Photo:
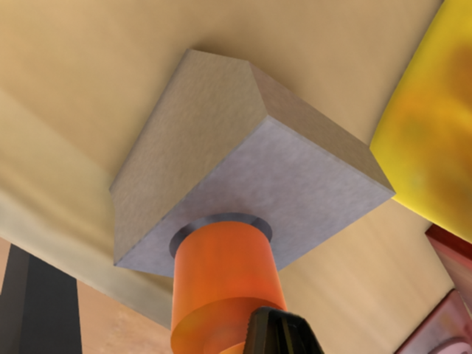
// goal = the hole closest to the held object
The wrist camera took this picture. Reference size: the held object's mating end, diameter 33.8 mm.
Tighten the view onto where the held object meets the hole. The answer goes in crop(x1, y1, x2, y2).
crop(110, 84, 380, 354)
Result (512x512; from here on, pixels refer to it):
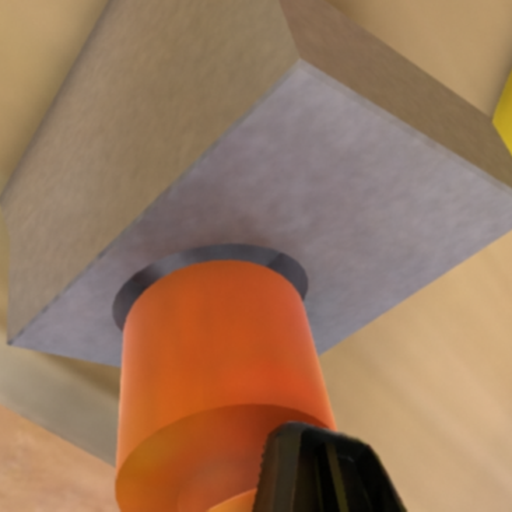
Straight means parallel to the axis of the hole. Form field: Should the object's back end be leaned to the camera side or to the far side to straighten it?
The back end should be leaned 16° to the far side.
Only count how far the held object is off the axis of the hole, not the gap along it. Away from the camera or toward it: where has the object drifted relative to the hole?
Toward it
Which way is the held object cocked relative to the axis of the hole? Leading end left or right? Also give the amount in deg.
0°
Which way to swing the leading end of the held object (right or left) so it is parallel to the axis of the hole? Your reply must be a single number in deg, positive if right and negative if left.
0
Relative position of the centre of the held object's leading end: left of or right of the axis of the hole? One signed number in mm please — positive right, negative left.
0
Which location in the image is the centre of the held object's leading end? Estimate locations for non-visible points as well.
[215, 330]
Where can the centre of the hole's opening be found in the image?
[212, 302]
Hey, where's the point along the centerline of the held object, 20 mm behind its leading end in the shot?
[231, 423]
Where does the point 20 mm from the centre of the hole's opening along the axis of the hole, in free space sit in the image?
[230, 402]
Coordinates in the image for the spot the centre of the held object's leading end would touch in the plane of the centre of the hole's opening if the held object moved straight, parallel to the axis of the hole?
[209, 296]
